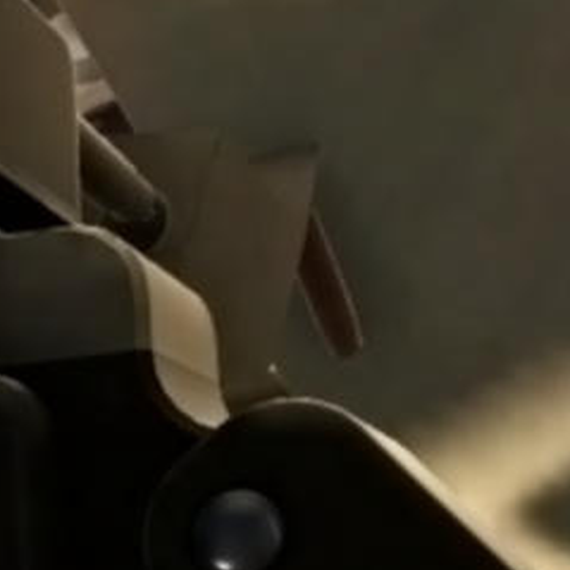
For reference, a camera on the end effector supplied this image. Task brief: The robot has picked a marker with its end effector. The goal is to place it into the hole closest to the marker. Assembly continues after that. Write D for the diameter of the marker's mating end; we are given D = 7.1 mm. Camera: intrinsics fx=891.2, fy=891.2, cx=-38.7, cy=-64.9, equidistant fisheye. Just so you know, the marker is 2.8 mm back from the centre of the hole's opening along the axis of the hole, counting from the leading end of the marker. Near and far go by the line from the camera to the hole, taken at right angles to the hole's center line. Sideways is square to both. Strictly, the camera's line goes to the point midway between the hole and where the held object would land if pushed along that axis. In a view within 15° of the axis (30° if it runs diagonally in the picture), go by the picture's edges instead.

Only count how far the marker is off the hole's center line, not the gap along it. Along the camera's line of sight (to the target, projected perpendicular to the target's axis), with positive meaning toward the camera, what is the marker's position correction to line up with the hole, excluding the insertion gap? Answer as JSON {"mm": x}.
{"mm": -3.8}

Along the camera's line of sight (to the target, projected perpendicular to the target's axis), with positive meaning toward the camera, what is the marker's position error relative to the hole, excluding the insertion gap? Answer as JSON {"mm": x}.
{"mm": 3.8}

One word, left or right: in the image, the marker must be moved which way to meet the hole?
left

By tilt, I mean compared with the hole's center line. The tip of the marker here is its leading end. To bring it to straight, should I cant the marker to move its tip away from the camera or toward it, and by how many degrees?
Tip toward the camera, 14°

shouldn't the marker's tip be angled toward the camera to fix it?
yes

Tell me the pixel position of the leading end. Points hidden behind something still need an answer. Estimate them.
[149, 216]

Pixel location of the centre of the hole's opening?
[131, 226]

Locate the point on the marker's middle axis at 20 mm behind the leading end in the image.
[89, 163]

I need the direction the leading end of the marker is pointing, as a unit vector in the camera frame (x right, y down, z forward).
[0.53, 0.57, 0.63]

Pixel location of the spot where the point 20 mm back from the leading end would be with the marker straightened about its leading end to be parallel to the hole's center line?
[75, 138]

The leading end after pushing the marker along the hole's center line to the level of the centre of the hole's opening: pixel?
[158, 225]
